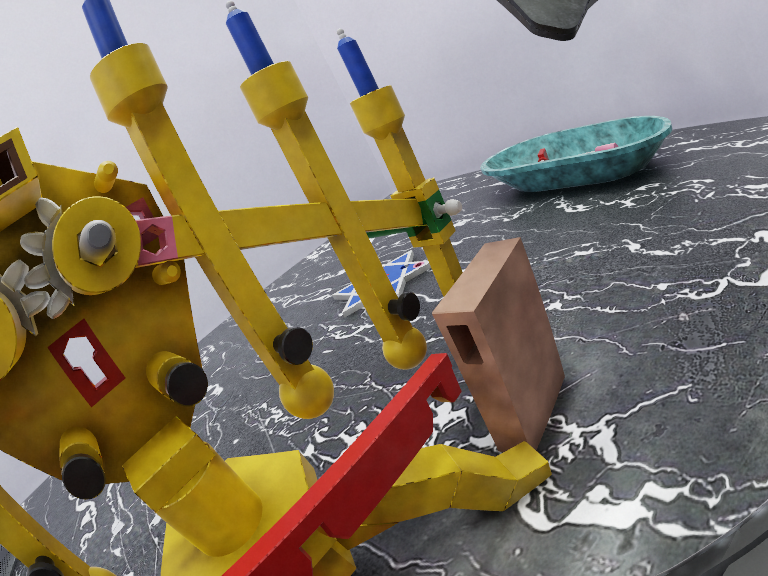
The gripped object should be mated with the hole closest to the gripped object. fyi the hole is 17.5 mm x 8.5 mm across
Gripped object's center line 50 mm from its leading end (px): [347, 495]
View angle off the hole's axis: 50°
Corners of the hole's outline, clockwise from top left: [445, 325], [467, 324], [484, 364], [464, 364]
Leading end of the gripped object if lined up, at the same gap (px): [444, 378]

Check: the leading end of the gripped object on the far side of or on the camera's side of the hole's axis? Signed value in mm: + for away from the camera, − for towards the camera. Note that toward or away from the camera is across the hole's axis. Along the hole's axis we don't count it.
-3.6

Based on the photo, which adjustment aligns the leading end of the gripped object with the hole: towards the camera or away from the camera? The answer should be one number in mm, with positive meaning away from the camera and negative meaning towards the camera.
+3.6

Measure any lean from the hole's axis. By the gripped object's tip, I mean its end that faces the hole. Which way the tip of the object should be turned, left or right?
It should be turned to the left.

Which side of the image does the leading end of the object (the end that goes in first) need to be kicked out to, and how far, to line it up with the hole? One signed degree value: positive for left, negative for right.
3°
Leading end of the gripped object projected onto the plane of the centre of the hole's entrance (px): [469, 339]
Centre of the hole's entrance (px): [465, 345]
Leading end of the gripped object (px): [447, 373]
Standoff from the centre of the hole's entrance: 16.0 mm
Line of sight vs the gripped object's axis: 48°

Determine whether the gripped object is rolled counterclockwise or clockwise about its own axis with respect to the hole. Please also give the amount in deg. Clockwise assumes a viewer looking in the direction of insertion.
Counterclockwise, 2°

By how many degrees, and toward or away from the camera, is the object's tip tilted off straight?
7 degrees, away from the camera.

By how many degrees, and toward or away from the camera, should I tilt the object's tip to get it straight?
7 degrees, toward the camera.
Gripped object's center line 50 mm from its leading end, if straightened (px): [353, 507]
